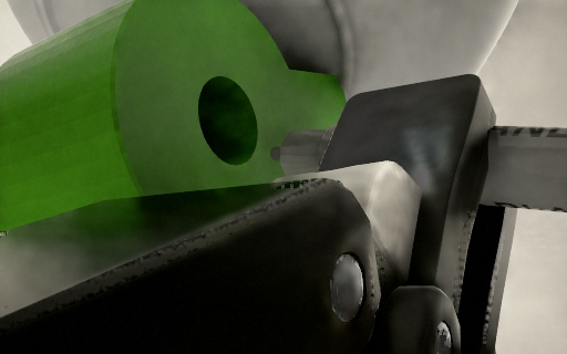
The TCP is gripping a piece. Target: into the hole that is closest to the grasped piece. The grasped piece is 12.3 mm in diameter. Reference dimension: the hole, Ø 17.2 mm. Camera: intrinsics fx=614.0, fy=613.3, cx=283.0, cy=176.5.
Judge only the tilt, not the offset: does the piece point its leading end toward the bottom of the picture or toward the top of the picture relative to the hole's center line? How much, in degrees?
11.4° up
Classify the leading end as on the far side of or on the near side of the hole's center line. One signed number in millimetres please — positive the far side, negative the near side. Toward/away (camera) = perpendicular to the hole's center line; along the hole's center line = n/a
+6.1
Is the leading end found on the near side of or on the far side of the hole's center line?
far side
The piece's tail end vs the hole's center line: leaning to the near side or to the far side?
near side
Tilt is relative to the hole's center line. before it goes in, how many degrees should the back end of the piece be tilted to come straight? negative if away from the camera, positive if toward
-10.8°
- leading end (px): (271, 153)
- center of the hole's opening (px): (229, 120)
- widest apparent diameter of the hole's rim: 92 px
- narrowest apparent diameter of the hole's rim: 56 px
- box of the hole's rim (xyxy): [198, 76, 257, 165]
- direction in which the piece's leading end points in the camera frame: [-0.73, -0.07, 0.68]
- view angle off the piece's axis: 46.2°
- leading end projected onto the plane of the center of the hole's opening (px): (258, 156)
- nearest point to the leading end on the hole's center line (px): (243, 116)
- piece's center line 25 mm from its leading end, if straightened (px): (388, 125)
